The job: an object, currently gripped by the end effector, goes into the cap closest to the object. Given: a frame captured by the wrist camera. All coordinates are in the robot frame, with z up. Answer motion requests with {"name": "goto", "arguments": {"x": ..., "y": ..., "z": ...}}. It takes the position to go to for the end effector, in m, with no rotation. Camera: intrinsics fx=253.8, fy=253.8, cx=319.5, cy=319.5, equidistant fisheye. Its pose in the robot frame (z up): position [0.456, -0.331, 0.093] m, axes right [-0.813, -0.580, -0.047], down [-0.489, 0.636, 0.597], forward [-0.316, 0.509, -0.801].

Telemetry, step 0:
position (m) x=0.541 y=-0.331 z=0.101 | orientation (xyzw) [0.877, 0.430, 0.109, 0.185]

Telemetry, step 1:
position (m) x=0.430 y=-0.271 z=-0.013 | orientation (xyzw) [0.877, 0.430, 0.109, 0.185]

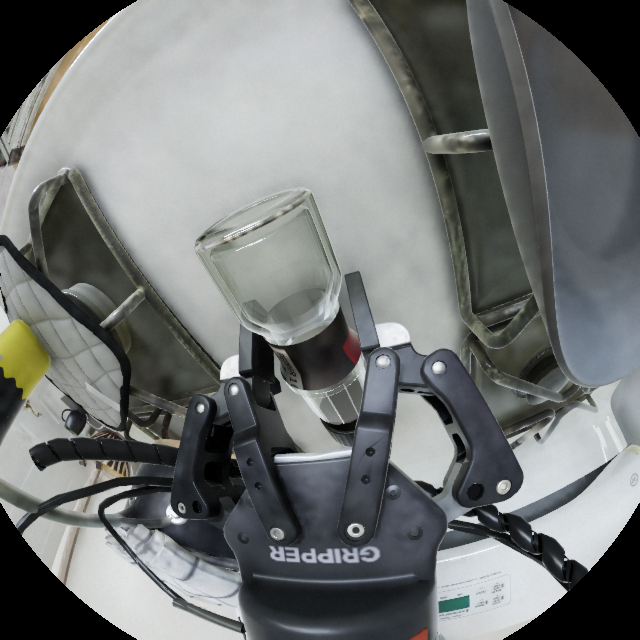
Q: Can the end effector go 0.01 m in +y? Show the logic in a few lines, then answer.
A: Now at x=0.430 y=-0.271 z=-0.013
Move by x=0.000 y=0.010 z=0.000
x: 0.430 + 0.000 = 0.430
y: -0.271 + 0.010 = -0.261
z: -0.013 + 0.000 = -0.013
=> {"name": "goto", "arguments": {"x": 0.430, "y": -0.261, "z": -0.013}}
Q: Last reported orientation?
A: [0.877, 0.430, 0.109, 0.185]
